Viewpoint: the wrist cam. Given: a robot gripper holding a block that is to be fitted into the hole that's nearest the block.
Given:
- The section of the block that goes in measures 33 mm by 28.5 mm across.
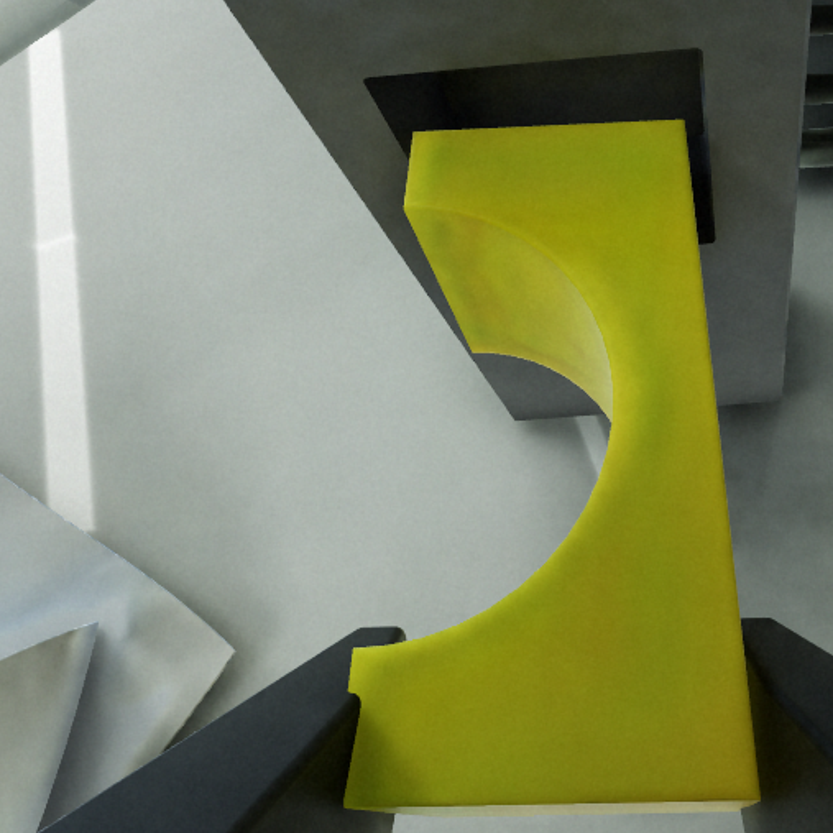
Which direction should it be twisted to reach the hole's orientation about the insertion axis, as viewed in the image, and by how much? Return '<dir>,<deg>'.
counterclockwise,3.7
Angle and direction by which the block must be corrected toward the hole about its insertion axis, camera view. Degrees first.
3.7° counterclockwise
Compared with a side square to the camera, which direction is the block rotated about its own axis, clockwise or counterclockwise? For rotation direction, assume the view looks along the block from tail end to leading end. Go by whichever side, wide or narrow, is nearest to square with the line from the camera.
Counterclockwise
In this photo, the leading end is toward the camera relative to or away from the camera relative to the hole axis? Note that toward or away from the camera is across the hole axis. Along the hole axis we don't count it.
Away
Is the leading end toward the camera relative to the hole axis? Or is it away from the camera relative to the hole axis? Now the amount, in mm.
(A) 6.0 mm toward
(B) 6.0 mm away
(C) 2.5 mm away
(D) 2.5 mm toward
B
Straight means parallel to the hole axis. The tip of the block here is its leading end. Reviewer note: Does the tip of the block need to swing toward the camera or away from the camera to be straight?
The tip needs to swing 3.2° toward the camera.
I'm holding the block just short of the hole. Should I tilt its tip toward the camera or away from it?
Toward the camera.
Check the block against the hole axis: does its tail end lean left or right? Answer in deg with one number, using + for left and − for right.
+0.1
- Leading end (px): (566, 211)
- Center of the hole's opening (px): (563, 172)
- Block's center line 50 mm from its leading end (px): (568, 663)
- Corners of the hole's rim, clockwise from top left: (362, 80), (701, 35), (716, 242), (469, 267)
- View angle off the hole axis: 53.6 degrees
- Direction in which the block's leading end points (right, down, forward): [-0.02, -0.84, 0.54]
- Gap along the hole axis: 1.3 mm
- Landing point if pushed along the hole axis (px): (566, 201)
